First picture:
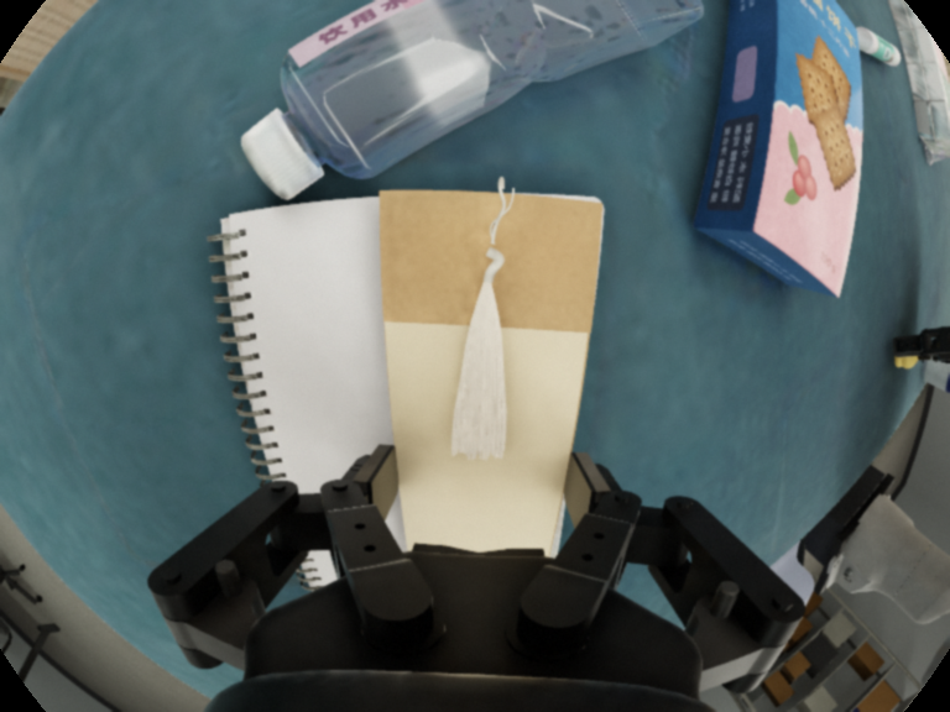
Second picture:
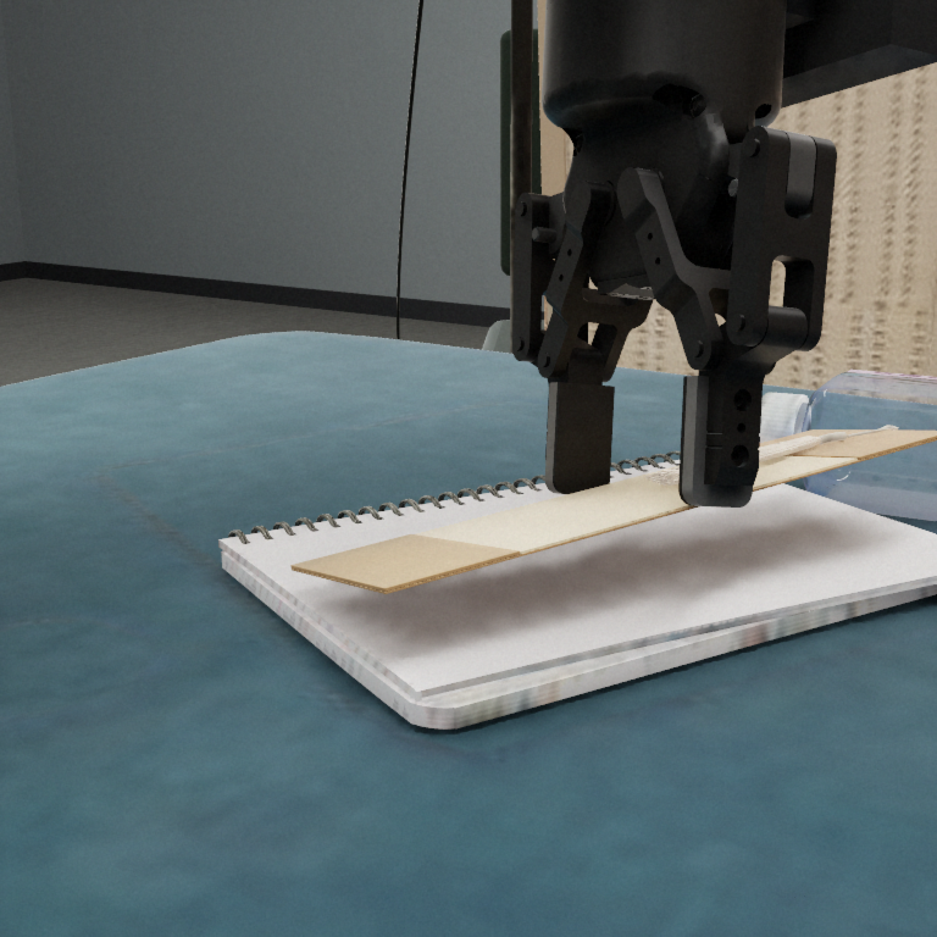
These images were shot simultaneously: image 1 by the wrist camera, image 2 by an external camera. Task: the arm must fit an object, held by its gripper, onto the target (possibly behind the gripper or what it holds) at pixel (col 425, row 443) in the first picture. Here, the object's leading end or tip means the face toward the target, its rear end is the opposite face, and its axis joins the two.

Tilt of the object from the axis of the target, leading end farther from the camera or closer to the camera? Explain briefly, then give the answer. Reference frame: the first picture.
If it were straight, the object would be seen about 36° from end-on
It's seen about 39° from end-on
Its rear end leans 39 - 36 = 3° farther from the camera, so its leading end points closer to the camera
Final answer: closer
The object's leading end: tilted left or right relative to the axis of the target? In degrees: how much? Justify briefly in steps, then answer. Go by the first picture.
Leading end at (481, 469)
10 mm back along its center line: (481, 485)
If it were straight, that would be at (486, 483)
The difference has a component of 5.7 px left
At about 2.64 px/mm, that's 5.7 / 2.64 = 2.2 mm
Its rear end leans asin(2.2 / 10) = 13° that way, so its leading end points right
Final answer: right, 13°
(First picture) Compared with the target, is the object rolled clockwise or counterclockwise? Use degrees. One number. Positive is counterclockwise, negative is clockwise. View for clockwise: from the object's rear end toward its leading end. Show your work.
Across its leading end, its midline runs from (396, 463) to (567, 470)
Matched to the target, that would run from (396, 464) to (567, 470)
So it's rolled about 1° clockwise
Final answer: -1
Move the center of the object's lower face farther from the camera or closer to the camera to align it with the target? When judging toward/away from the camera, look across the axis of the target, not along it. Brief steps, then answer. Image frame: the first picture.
The first picture: leading end at (481, 469), target at (425, 443)
The second picture: leading end at (643, 498), target at (603, 548)
Let g be the gap along the axis, d the offset away from the first picture's camera, and s the offset to the right in the first picture
s ≈ 21.2 mm
In the first picture it looks 12.6 mm out along the axis: 0.51 g + 0.85 d - 0.1 s = 12.6
In the second picture it looks 16.2 mm out along the axis: 0.95 g - 0.23 d - 0.23 s = 16.2
Solving: g = 23.0 mm, d = 3.5 mm
Final answer: closer
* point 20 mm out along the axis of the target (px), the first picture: (427, 468)
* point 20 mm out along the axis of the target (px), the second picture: (604, 491)
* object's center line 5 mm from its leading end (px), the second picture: (641, 483)
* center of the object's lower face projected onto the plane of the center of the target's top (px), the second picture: (642, 567)
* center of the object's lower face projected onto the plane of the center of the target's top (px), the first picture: (472, 440)
